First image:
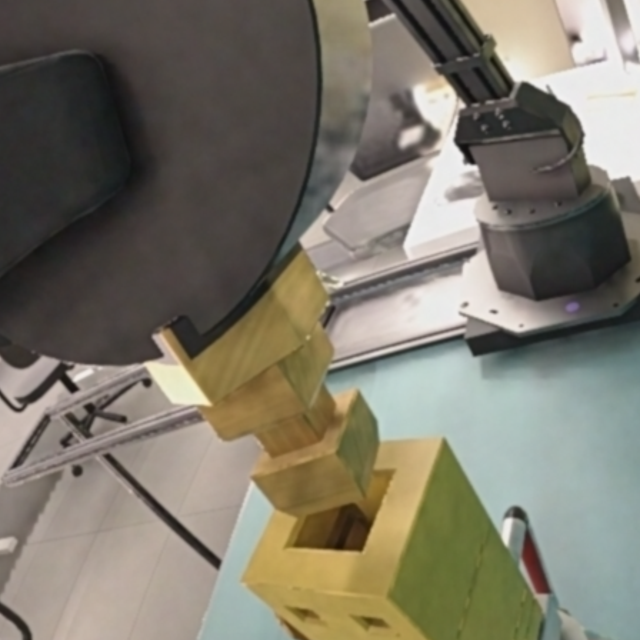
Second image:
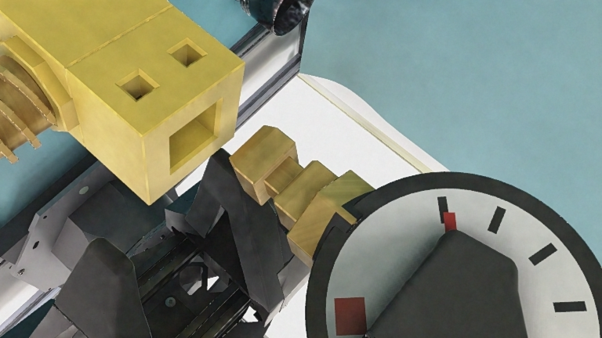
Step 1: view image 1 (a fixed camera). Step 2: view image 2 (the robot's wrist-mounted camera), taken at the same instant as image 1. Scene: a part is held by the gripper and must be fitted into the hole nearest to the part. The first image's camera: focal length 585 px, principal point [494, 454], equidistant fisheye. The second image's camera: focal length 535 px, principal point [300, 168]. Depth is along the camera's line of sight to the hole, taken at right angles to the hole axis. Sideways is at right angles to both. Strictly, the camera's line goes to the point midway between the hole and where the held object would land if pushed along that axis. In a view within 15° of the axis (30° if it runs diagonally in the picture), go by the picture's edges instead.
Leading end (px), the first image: [339, 481]
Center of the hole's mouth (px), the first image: [338, 509]
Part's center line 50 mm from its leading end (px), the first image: [107, 106]
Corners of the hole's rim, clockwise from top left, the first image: [320, 474], [392, 471], [361, 550], [286, 546]
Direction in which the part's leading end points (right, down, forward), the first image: [0.35, 0.72, 0.59]
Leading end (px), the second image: [250, 151]
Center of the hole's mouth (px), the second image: [195, 137]
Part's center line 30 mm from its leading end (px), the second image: [360, 244]
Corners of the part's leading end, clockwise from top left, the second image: [225, 157], [265, 121], [271, 145], [236, 180]
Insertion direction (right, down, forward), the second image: [-0.75, -0.62, 0.21]
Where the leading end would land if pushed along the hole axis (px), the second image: [218, 125]
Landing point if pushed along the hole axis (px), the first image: [372, 523]

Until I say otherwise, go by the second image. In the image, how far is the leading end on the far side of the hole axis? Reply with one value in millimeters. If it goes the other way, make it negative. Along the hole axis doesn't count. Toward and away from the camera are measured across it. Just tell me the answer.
+5

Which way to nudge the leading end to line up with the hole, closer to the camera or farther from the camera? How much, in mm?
Closer, 5 mm

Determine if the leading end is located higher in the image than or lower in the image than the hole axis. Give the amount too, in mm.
Higher, 5 mm

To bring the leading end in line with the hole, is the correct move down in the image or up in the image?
Down

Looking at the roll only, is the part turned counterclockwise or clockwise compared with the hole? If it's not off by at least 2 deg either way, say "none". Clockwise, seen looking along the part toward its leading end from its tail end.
Counterclockwise

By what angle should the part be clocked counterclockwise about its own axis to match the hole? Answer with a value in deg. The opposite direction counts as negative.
-15

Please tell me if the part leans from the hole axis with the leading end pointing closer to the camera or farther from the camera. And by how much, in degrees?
Farther, 7 deg

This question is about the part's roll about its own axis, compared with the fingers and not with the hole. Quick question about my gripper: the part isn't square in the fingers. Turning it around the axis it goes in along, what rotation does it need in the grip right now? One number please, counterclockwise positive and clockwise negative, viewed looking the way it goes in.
-8°

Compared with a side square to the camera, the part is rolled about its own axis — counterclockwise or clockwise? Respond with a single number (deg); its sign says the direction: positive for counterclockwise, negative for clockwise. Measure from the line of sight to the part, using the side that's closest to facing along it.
-14
